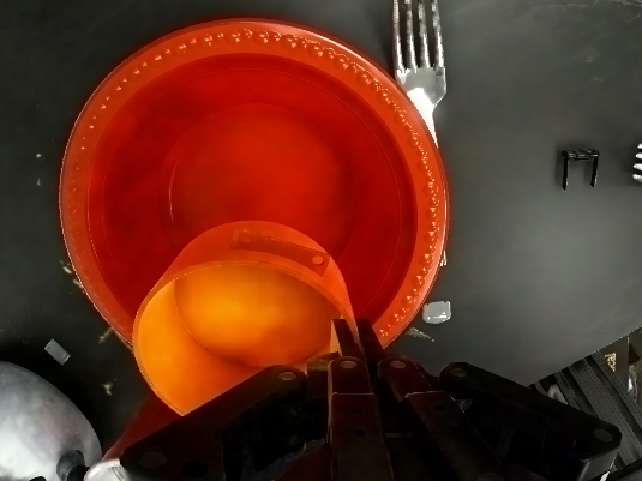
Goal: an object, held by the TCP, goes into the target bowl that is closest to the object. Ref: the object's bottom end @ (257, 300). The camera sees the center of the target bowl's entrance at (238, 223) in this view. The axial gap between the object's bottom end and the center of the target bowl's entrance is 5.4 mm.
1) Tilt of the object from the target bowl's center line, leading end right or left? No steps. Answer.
Left
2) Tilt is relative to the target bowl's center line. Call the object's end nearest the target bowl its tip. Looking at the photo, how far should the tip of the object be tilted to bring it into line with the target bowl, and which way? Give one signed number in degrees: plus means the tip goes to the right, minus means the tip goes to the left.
2°
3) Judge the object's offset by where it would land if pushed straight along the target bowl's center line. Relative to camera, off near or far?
Far
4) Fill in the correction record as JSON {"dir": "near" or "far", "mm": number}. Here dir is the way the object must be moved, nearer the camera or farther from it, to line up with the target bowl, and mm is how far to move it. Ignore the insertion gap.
{"dir": "near", "mm": 29.7}
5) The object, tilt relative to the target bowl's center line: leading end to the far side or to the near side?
Near side
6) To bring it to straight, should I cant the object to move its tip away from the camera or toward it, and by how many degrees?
Tip away from the camera, 4°
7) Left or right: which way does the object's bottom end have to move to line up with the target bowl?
Left
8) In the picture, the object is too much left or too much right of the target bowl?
Too much right
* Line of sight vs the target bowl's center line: 21 degrees
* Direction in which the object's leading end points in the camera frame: [0.11, -0.57, 0.81]
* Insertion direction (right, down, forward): [0.12, -0.51, 0.85]
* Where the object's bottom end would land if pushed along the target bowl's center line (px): (258, 294)
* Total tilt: 4 degrees
